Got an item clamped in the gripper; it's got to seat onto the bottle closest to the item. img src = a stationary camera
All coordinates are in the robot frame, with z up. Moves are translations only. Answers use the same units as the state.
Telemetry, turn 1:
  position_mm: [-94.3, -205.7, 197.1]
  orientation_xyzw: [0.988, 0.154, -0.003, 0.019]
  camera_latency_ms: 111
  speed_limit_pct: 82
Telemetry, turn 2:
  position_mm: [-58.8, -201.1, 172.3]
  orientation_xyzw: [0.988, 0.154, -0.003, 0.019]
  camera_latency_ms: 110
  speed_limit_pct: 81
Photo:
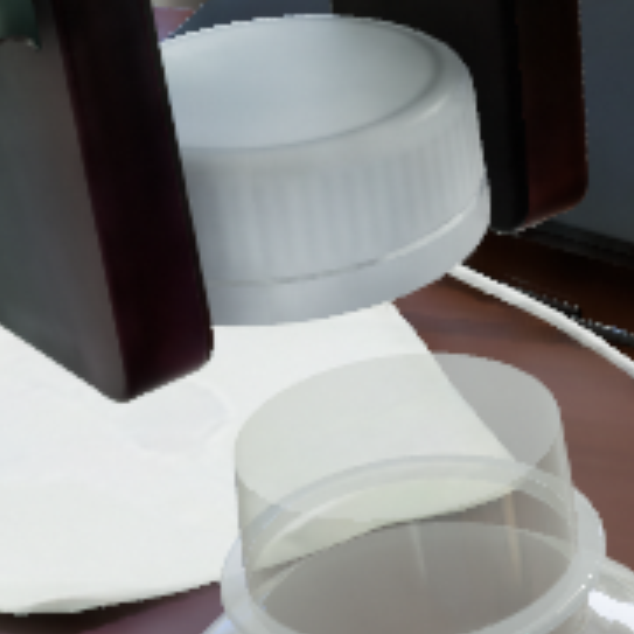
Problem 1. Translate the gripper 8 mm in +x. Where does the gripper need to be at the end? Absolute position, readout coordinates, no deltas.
[-50.8, -201.1, 172.3]
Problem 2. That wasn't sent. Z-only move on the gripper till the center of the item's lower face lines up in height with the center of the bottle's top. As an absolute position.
[-58.8, -201.1, 155.7]
